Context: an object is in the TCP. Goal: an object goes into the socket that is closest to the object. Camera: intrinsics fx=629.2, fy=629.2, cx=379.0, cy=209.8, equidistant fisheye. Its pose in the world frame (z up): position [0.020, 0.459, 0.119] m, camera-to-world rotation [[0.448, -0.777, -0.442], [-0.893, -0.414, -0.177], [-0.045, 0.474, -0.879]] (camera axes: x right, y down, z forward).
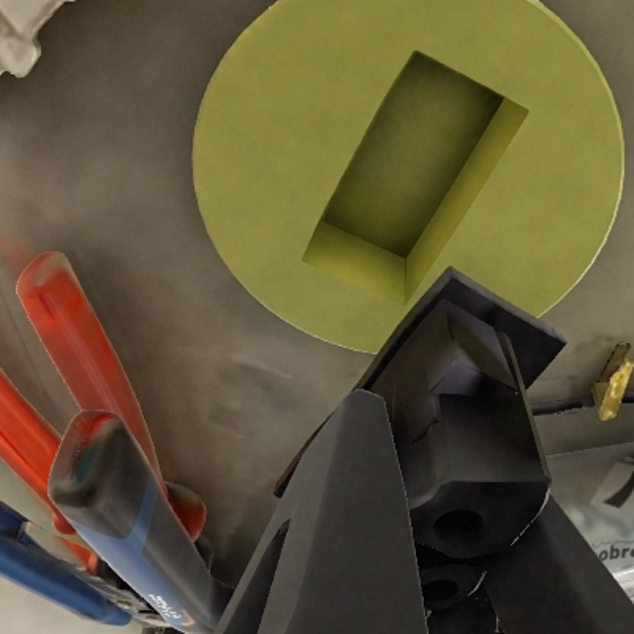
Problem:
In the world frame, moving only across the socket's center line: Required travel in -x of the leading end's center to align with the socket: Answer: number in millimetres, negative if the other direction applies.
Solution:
-11.6
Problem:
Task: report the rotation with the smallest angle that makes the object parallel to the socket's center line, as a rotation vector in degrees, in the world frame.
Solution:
[-2, -10, 0]
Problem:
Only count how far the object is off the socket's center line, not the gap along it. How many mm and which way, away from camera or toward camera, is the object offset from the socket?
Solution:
13.5 mm away from the camera.
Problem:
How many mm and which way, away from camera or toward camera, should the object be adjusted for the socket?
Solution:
13.5 mm toward the camera.
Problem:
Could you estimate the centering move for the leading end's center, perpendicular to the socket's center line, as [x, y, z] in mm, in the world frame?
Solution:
[11.6, 6.9, 0.0]
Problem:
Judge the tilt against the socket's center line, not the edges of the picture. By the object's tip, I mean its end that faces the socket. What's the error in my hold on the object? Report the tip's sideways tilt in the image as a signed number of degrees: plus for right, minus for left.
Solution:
-6°
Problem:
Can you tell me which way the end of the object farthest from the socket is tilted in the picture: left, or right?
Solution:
Right
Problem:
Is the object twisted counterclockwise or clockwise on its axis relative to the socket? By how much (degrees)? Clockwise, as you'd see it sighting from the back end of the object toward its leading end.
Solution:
7° clockwise
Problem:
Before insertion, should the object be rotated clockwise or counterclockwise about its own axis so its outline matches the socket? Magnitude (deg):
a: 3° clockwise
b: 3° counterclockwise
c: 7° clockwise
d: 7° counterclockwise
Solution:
d
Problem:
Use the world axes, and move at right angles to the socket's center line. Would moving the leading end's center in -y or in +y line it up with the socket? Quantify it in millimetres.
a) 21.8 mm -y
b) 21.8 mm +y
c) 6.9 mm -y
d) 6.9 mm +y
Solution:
d
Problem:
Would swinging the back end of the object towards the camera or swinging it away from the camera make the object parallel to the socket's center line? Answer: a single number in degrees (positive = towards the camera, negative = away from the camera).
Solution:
-8
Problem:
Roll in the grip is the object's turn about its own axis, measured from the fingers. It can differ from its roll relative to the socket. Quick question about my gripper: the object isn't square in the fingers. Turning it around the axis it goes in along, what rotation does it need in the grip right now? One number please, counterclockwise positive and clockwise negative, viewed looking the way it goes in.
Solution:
7°
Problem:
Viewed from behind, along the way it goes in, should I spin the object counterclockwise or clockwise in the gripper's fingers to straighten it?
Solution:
counterclockwise
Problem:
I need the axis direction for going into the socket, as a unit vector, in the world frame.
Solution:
[0.00, 0.00, -1.00]
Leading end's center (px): (411, 416)
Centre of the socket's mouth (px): (408, 189)
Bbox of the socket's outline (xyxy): [298, 47, 531, 306]
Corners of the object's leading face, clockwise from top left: (445, 261), (565, 333), (384, 527), (271, 482)
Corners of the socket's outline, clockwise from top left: (411, 47), (531, 111), (405, 306), (298, 259)
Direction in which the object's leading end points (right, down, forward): [-0.06, -0.35, 0.93]
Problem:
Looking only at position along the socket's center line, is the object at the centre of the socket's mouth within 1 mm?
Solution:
No
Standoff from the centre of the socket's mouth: 37.7 mm
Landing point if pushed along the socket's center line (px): (411, 258)
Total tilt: 10°
